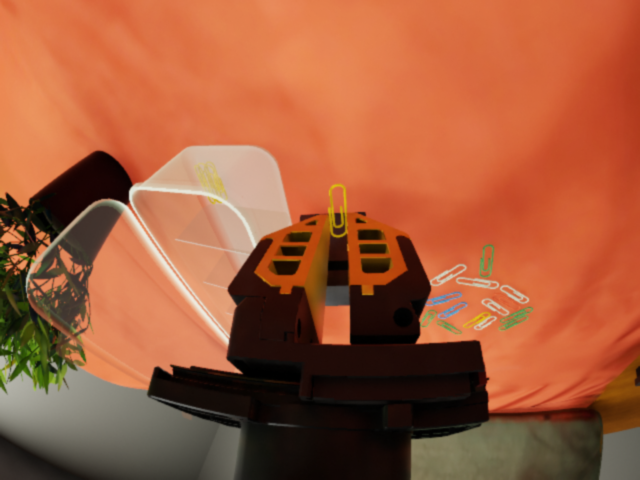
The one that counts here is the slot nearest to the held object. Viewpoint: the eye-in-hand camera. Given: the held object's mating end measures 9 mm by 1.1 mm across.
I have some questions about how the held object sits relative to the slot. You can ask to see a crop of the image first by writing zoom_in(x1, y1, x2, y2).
zoom_in(290, 170, 400, 280)
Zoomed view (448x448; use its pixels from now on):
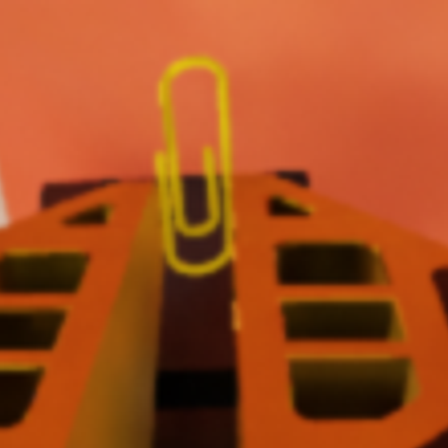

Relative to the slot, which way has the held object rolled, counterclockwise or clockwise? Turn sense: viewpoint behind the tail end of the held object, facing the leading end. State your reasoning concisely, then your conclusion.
Across its leading end, its midline runs from (177, 277) to (227, 267)
Matched to the slot, that would run from (177, 273) to (227, 271)
So it's rolled about 12° counterclockwise
So: counterclockwise

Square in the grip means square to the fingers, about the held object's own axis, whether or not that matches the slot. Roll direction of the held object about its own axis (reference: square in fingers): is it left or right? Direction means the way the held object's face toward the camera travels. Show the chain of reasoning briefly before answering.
Across its leading end, its midline runs from (177, 277) to (227, 267)
Square in the fingers, that would run from (177, 272) to (227, 272)
So it's rolled about 13° right
So: right

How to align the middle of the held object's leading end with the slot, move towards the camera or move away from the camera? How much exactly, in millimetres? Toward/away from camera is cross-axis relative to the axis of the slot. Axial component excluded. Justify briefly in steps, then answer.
Leading end at (202, 272), slot at (196, 389)
Gap along the axis ≈ 11.9 mm
Pushed straight in, it lands at (208, 331)
Its miss has a component of 55.9 px away from the camera
Scale that way ≈ 5.82 px/mm
Offset = 55.9 / 5.82 = 9.6 mm
So: towards, 9.6 mm
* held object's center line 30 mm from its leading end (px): (186, 93)
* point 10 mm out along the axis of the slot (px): (190, 340)
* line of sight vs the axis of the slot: 37°
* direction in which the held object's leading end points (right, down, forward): [0.11, 0.66, 0.75]
